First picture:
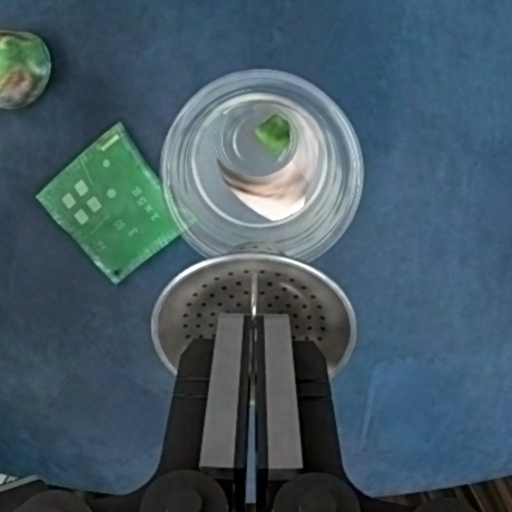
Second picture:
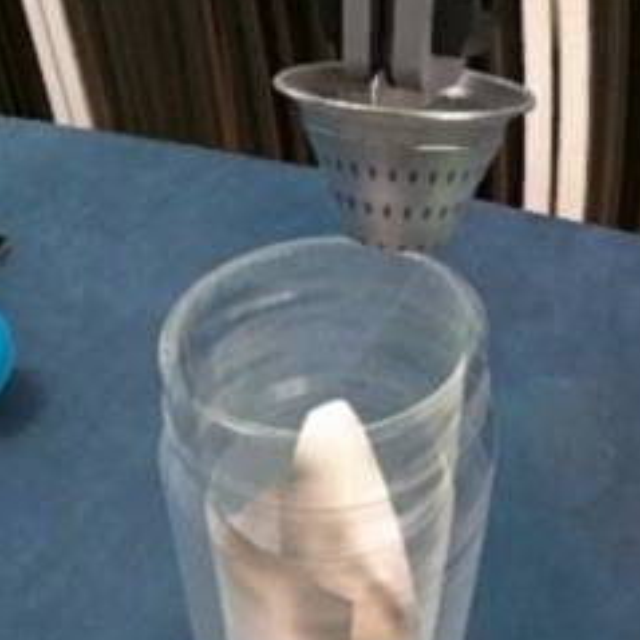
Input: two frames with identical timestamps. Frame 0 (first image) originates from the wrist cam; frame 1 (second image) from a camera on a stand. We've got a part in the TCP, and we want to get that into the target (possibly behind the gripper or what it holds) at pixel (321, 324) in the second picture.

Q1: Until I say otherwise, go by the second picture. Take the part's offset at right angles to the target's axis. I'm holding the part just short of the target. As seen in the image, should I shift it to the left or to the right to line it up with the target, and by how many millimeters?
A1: To the left, 13.6 mm

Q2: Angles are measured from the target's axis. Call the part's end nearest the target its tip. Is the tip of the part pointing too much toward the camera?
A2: Yes

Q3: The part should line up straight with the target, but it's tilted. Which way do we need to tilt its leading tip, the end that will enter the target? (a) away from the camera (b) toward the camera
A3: a

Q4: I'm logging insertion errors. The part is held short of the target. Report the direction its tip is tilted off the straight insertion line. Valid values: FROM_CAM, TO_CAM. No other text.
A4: TO_CAM

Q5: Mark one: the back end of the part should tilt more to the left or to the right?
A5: left

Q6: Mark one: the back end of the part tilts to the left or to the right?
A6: right

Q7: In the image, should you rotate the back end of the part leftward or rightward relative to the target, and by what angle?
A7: Leftward, 8°

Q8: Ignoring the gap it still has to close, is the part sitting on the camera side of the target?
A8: No

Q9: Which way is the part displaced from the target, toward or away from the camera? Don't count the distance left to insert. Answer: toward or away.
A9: away
